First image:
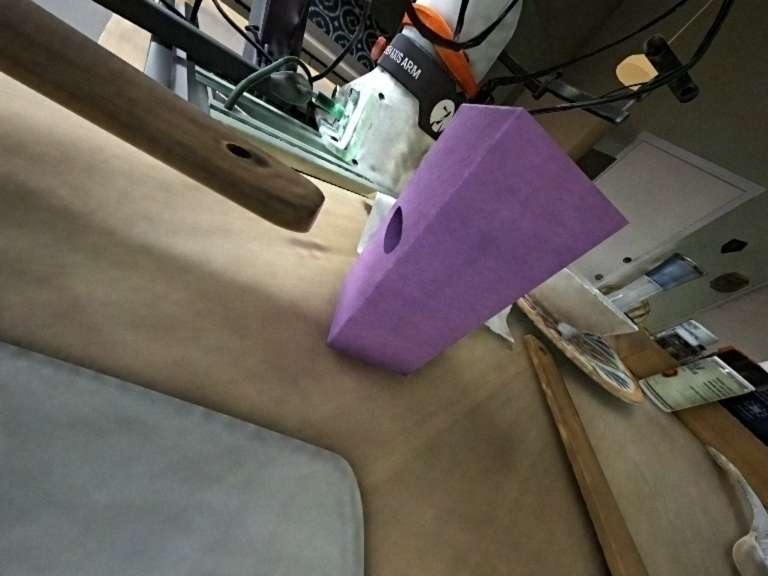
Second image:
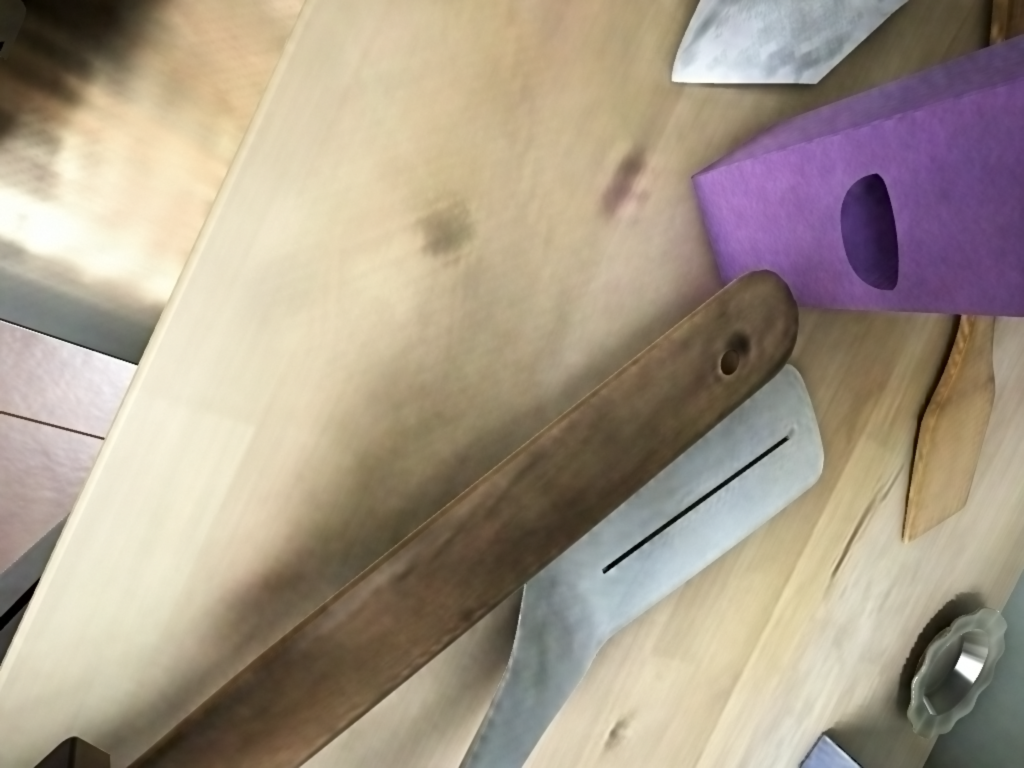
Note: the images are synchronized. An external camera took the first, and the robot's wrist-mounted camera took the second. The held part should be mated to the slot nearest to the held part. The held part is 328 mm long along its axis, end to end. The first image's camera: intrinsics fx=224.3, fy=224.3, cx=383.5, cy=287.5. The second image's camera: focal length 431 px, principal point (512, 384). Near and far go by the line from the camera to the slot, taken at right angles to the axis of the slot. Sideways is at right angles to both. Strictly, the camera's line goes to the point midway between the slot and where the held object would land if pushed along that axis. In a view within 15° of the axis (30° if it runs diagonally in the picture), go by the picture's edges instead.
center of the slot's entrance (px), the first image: (392, 230)
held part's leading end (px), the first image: (316, 217)
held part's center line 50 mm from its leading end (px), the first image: (123, 101)
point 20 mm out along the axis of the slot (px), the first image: (341, 198)
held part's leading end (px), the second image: (777, 306)
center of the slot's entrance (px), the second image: (868, 236)
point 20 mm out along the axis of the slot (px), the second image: (814, 278)
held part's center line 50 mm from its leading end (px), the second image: (632, 421)
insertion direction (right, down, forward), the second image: [0.80, -0.56, 0.21]
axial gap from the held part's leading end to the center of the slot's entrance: 23.9 mm
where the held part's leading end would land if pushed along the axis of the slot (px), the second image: (839, 258)
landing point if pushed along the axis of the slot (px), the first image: (380, 254)
